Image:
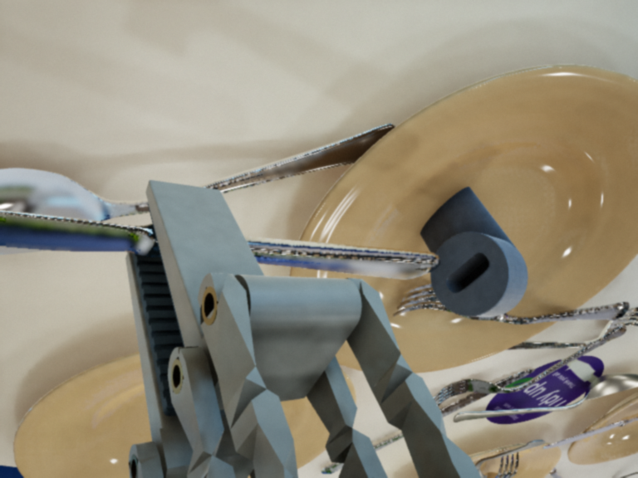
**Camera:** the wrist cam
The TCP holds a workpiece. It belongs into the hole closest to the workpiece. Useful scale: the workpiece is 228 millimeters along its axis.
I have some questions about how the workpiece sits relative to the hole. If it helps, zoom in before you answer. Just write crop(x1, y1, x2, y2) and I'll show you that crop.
crop(230, 110, 540, 420)
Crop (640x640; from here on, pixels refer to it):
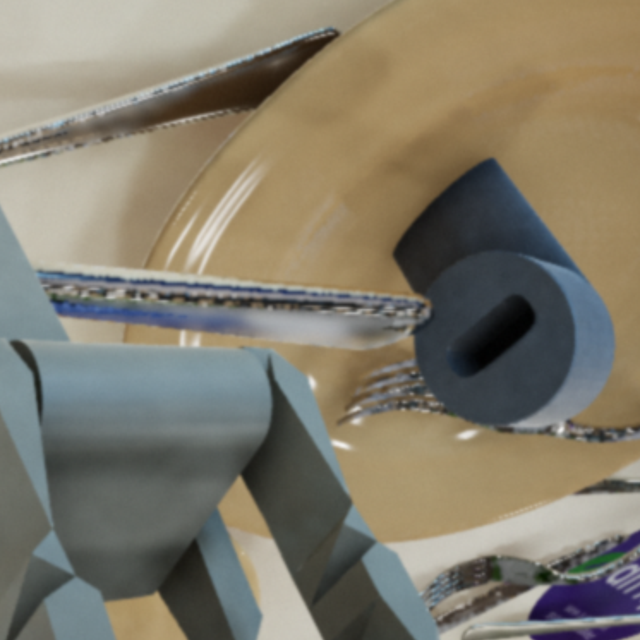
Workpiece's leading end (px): (415, 325)
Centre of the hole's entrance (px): (489, 337)
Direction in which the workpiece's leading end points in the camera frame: [0.82, 0.11, 0.56]
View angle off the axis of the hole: 27°
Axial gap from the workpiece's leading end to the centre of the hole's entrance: 28.1 mm
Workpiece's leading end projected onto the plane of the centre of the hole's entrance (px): (482, 335)
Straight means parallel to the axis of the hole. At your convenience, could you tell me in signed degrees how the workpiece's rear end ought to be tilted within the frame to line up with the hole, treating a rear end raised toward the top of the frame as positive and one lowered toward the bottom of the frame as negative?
+2°
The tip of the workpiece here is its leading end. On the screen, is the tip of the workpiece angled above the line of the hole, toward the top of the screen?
Yes
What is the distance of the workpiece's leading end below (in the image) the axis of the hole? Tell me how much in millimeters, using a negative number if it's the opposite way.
-0.1
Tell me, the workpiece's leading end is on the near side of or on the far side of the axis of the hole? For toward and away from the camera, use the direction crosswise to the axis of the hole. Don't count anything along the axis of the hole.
Far side
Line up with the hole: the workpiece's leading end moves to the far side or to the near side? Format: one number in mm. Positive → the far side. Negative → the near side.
-1.7
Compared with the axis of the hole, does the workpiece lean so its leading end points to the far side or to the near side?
Near side
